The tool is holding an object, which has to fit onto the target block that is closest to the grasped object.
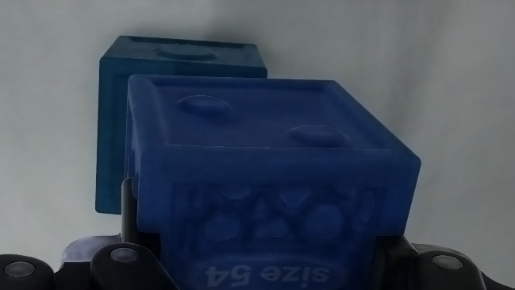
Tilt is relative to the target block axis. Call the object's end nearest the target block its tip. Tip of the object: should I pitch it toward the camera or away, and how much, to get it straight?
Away, 6°
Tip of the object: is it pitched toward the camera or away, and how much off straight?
Toward, 6°
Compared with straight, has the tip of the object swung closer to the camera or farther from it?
closer
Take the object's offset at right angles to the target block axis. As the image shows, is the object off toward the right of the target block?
Yes
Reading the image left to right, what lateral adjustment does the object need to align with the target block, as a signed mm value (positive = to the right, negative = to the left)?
-14 mm
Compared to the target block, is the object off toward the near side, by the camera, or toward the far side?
Toward the near side, 5 mm.
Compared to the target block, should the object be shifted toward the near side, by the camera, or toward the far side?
Toward the far side, 5 mm.
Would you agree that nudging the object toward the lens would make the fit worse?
Yes
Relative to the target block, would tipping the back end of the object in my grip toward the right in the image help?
No
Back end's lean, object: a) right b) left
a
